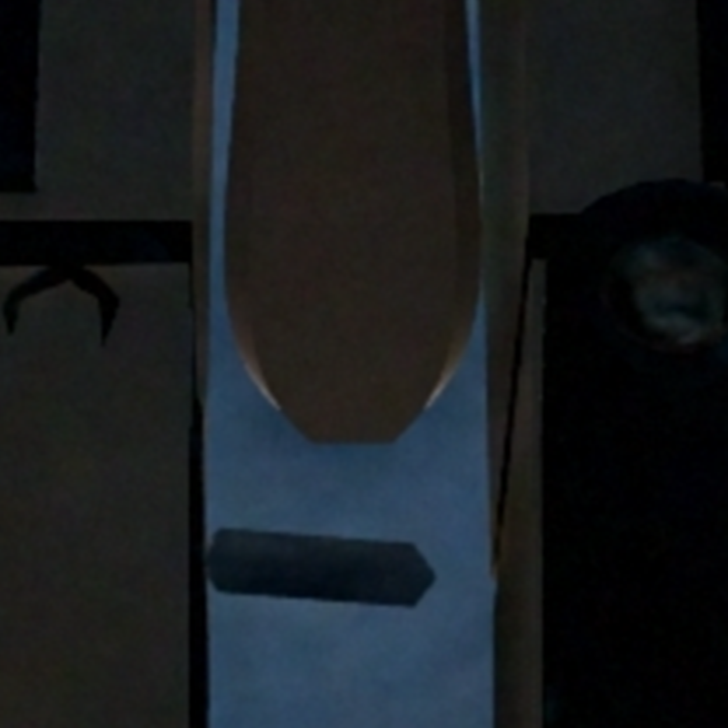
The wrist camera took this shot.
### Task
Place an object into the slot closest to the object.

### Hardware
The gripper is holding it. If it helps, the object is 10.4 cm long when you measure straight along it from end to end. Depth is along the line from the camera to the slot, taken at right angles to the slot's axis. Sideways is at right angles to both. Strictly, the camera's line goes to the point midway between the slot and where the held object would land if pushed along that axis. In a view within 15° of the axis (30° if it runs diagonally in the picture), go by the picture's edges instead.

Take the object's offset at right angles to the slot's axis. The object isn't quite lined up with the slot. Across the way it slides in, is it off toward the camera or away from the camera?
toward
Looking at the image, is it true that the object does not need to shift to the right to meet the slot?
No
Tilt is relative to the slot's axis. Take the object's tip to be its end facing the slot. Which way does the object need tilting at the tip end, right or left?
Left
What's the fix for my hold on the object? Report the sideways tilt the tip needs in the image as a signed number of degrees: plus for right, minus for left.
-12°
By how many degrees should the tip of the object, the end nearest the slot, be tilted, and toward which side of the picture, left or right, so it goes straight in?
12° to the left
